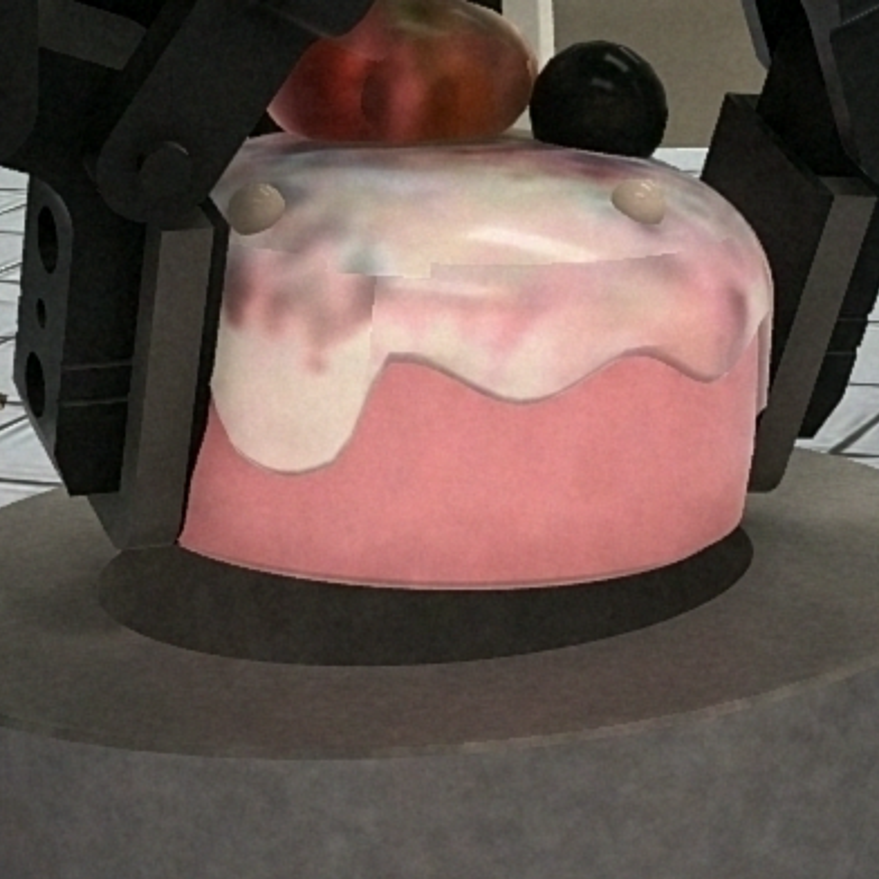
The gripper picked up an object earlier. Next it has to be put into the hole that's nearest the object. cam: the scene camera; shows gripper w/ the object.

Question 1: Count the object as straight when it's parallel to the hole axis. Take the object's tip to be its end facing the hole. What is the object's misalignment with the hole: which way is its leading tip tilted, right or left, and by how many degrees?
Left, 5 degrees
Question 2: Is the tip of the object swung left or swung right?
It's swung left.
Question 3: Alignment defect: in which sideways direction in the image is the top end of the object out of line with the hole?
Right
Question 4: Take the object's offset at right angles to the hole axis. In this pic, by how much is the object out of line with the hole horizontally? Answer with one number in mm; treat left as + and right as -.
-1.0 mm
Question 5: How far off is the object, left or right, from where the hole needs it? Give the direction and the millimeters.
1.0 mm right
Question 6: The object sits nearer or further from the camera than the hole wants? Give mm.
Nearer, 4.9 mm.
